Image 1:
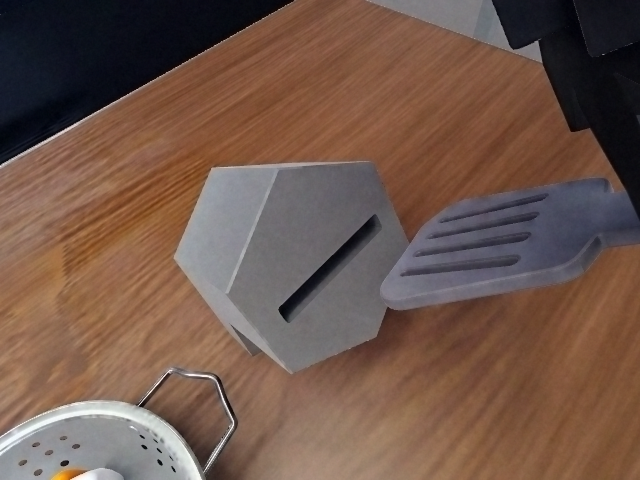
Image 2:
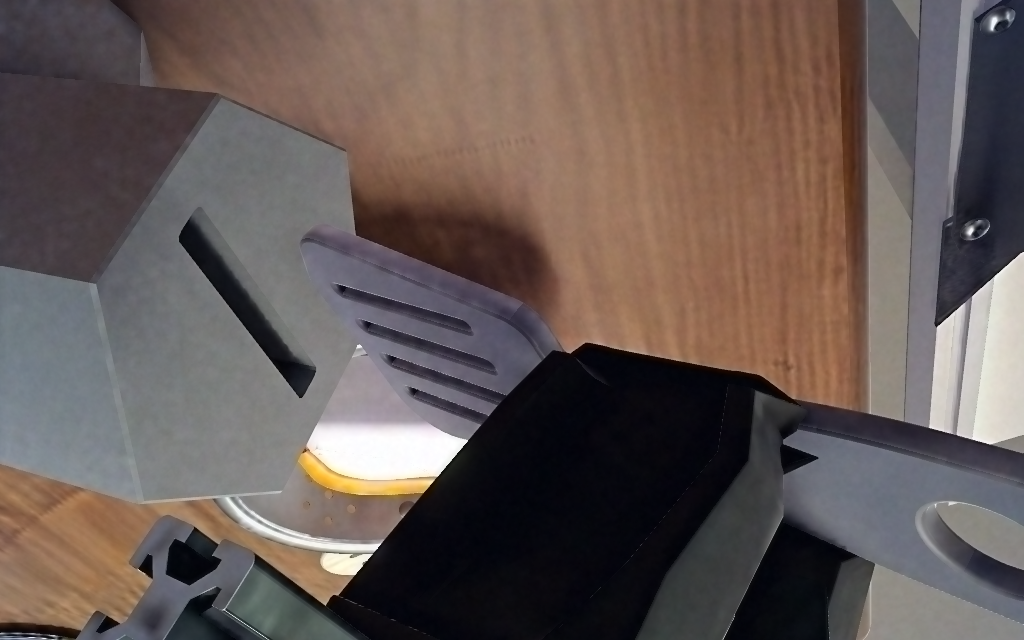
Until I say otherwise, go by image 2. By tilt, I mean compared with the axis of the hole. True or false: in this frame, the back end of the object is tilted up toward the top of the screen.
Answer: False
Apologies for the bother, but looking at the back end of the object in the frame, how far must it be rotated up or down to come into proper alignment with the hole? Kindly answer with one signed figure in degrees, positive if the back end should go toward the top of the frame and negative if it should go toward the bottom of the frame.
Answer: +5°
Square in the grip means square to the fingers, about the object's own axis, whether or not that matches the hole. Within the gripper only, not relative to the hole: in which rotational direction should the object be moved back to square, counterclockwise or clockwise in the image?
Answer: Counterclockwise
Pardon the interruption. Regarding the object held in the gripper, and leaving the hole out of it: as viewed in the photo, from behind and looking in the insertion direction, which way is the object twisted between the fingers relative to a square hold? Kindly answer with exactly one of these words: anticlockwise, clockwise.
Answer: clockwise
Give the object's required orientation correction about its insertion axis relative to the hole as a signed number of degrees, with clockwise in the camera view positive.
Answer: -4°
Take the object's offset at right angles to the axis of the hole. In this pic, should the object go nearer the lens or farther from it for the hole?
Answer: Farther
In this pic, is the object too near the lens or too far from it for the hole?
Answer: Too near
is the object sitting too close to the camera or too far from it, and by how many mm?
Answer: too close to the camera, 8 mm
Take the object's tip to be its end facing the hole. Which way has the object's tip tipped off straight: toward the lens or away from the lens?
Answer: Away from the lens, by 17°.
